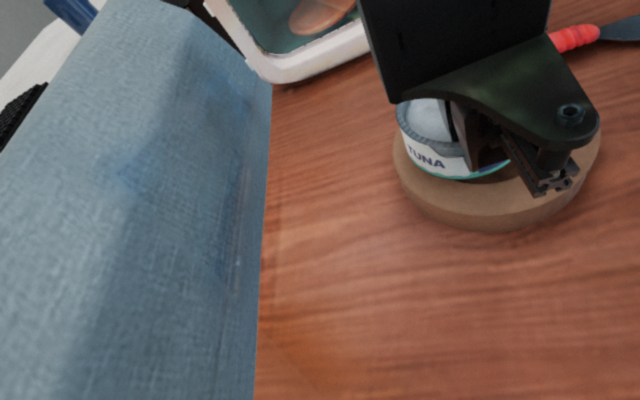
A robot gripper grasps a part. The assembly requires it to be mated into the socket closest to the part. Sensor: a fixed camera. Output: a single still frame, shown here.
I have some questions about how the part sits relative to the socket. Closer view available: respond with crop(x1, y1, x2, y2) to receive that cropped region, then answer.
crop(310, 0, 640, 330)
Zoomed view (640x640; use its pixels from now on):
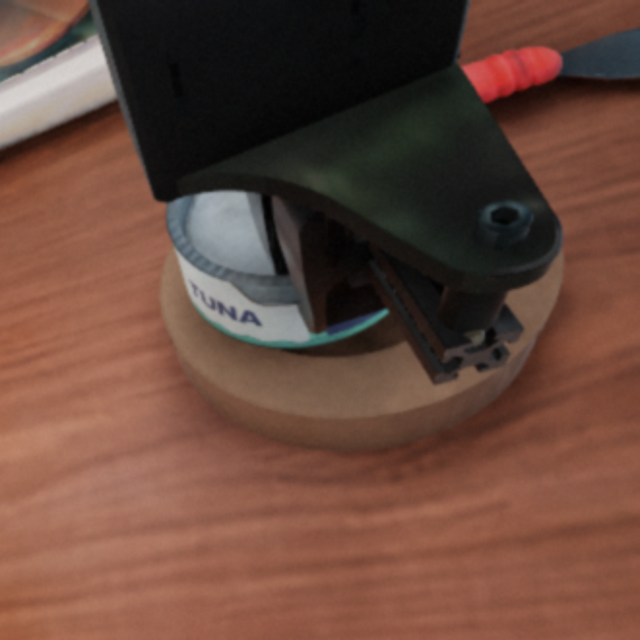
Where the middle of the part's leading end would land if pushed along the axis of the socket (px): (294, 265)
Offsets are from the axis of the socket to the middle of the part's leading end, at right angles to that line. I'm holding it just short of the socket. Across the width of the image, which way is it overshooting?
To the left.
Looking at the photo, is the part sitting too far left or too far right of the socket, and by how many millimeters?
Too far left, 11 mm
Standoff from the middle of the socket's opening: 2 mm
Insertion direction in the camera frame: [0.41, 0.47, 0.78]
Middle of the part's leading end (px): (294, 261)
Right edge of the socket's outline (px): (473, 244)
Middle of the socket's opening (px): (333, 260)
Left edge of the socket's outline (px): (215, 274)
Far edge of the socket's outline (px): (328, 179)
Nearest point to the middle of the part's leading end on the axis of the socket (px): (333, 256)
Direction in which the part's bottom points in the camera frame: [0.41, 0.47, 0.78]
